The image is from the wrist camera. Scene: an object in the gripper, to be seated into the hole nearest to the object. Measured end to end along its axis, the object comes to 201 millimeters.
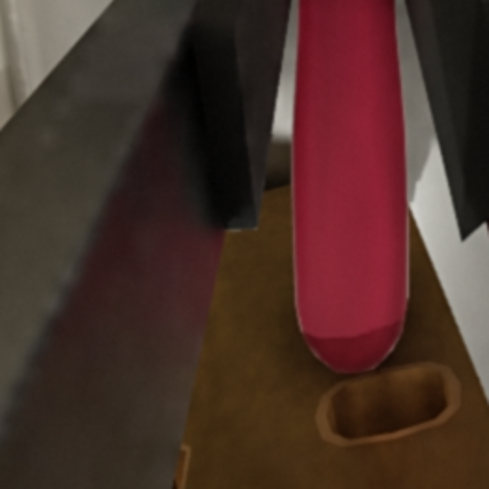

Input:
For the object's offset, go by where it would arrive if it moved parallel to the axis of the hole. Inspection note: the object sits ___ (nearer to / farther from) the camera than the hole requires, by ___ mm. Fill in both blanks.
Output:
Farther from, 5.0 mm
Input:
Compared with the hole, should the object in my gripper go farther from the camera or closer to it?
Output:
It should go closer to the camera.
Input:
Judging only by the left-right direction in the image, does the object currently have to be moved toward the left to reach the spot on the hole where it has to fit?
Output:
No
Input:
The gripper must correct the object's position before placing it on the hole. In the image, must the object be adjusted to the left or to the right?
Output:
To the right
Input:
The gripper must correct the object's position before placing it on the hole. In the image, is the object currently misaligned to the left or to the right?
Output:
To the left
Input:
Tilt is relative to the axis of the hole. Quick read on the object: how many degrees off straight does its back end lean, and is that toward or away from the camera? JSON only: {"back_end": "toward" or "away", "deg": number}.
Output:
{"back_end": "toward", "deg": 6}
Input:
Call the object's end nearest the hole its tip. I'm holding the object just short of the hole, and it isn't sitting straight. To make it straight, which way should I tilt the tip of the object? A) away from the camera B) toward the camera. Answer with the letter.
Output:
B
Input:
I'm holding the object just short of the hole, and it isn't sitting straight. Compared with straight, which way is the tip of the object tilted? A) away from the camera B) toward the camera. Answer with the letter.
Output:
A
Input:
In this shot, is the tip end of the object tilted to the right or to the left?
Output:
It's tilted to the left.
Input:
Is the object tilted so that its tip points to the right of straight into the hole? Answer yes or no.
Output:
no
